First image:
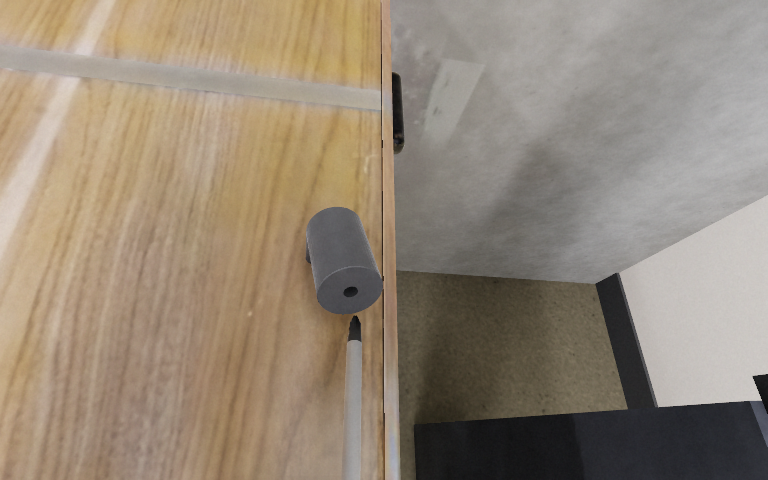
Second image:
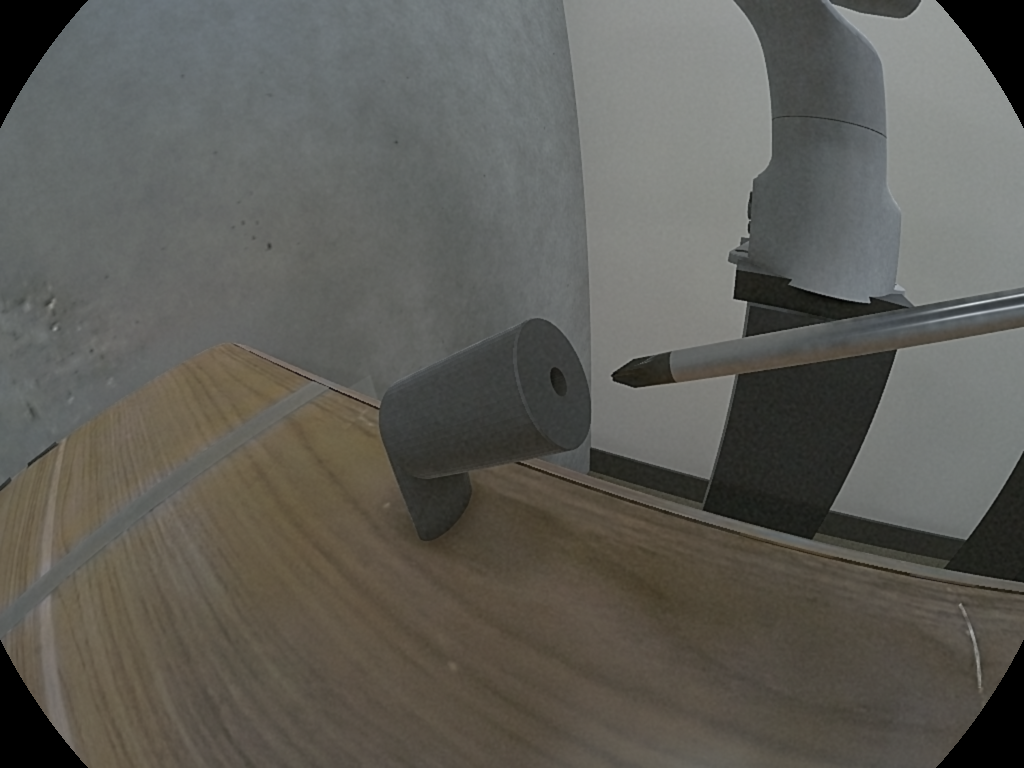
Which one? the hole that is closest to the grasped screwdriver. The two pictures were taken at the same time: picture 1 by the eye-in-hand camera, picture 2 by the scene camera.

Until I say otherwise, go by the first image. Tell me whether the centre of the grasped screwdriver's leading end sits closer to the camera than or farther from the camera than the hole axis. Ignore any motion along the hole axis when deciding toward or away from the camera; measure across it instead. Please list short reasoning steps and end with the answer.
The first image: leading end at (355, 316), hole at (350, 291)
The second image: leading end at (612, 376), hole at (558, 381)
Let g be the gap along the axis, d the offset away from the first image's camera, and s the offset to the right in the first image
s ≈ -0.7 mm
In the first image it looks 10.5 mm out along the axis: 0.73 g + 0.68 d = 10.5
In the second image it looks 2.5 mm across the axis (down is positive): 0.84 d - 0.55 s = 2.5
Solving: g = 12.0 mm, d = 2.5 mm
Answer: Farther
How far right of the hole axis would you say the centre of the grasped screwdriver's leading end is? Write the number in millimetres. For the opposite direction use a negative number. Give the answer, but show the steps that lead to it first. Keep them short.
Leading end at (355, 316), hole at (350, 291)
Gap along the axis ≈ 11.9 mm
Pushed straight in, it lands at (350, 296)
Its miss has a component of 1.7 px left
Scale that way ≈ 2.25 px/mm
Offset = 1.7 / 2.25 = 0.8 mm
Answer: -0.8
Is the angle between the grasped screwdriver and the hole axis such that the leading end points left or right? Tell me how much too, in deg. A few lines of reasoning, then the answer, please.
Leading end at (355, 316)
50 mm back along its center line: (351, 436)
If it were straight, that would be at (384, 430)
The difference has a component of 33.5 px left
At about 3.05 px/mm, that's 33.5 / 3.05 = 11.0 mm
Its rear end leans asin(11.0 / 50) = 13° that way, so its leading end points right
Answer: Right, 13°
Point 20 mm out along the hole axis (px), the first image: (359, 326)
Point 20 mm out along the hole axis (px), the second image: (644, 353)
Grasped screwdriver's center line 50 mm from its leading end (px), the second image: (868, 334)
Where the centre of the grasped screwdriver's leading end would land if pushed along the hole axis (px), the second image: (563, 392)
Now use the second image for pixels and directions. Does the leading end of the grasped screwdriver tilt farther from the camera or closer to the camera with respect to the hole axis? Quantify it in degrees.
Farther, 10°
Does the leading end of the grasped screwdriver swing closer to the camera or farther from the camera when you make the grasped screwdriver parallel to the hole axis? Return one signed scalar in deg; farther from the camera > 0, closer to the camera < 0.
-10
